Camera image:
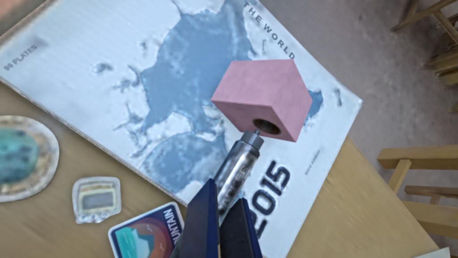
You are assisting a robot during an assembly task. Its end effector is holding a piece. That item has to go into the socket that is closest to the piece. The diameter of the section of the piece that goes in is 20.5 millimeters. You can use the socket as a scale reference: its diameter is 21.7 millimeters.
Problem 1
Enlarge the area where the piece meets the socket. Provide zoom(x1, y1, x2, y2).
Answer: zoom(170, 90, 320, 240)
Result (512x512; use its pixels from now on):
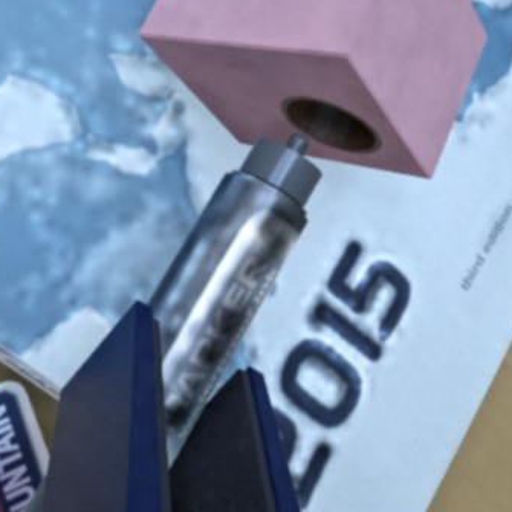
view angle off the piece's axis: 77°
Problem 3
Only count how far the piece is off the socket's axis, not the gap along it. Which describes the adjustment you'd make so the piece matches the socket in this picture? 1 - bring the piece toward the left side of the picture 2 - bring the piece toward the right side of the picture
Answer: 2
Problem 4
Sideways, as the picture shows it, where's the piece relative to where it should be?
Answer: Too far left
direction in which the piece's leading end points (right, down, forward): [0.51, -0.84, 0.17]
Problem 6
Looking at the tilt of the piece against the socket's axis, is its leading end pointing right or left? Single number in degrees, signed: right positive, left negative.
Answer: 6
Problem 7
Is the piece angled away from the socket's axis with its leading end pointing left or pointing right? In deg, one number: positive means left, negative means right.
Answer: -6
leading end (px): [303, 134]
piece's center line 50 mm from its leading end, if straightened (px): [205, 348]
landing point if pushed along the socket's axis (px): [317, 103]
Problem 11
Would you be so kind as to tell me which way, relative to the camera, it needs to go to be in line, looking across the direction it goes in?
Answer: Away from the camera
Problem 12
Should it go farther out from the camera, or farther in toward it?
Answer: Farther out from the camera, 9.0 mm.
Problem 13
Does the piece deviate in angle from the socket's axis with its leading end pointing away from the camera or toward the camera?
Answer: toward
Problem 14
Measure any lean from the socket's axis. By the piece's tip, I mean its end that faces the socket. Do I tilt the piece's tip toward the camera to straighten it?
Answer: No.
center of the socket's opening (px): [330, 125]
